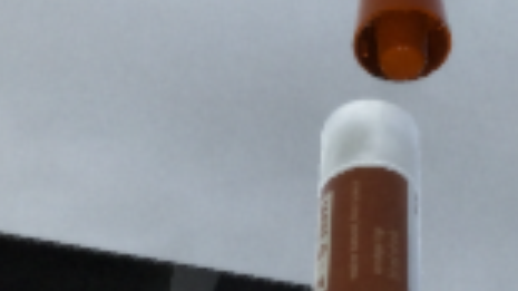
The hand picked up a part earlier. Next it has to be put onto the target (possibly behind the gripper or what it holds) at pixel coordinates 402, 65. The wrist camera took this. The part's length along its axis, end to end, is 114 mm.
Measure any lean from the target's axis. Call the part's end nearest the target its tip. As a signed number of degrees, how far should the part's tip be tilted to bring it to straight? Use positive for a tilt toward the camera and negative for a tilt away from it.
+6°

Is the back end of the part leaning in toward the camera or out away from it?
toward

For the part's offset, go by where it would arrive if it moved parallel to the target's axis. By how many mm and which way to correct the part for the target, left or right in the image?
6.4 mm right

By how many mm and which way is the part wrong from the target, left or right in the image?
6.4 mm left

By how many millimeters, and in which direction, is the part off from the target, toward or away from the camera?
2.1 mm away from the camera

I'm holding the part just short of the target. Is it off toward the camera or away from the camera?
It's off away from the camera.

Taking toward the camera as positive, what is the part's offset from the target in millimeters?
-2.1 mm
